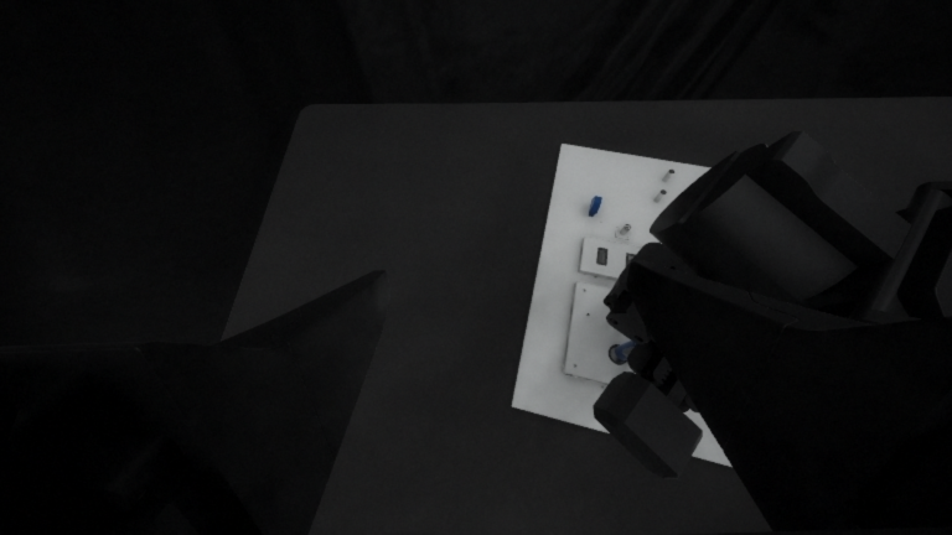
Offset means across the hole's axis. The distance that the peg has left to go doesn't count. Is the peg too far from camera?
Yes

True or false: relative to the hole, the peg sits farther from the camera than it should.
True
